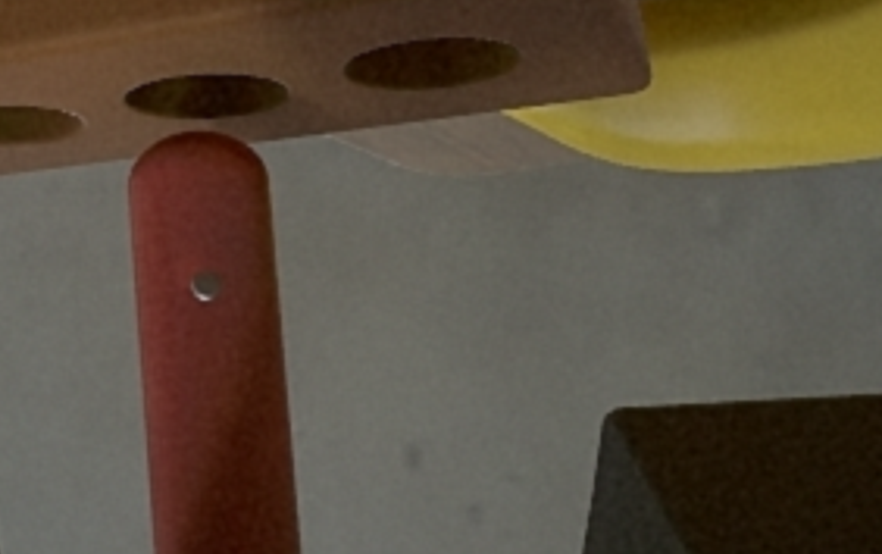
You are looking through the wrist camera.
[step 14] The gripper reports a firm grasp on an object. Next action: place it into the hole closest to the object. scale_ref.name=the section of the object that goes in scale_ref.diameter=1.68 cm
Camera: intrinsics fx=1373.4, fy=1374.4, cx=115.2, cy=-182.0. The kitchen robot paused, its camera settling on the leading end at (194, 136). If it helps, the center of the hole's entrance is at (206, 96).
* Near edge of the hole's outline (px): (205, 73)
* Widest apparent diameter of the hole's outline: 163 px
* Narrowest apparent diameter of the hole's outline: 43 px
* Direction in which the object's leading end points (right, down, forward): [-0.05, -0.88, 0.47]
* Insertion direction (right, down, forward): [-0.04, -0.89, 0.45]
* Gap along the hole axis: 0.51 cm
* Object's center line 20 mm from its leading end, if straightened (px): (205, 311)
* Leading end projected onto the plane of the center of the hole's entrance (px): (191, 94)
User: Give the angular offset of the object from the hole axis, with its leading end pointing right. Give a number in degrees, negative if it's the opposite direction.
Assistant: -0.9
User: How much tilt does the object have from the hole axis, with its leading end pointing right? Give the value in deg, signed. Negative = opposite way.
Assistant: -0.9
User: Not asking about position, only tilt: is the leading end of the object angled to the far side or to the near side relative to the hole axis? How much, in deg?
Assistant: 1.4° to the far side
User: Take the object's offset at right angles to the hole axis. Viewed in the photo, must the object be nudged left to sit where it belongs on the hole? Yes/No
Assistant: No
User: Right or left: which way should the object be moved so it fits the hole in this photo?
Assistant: right
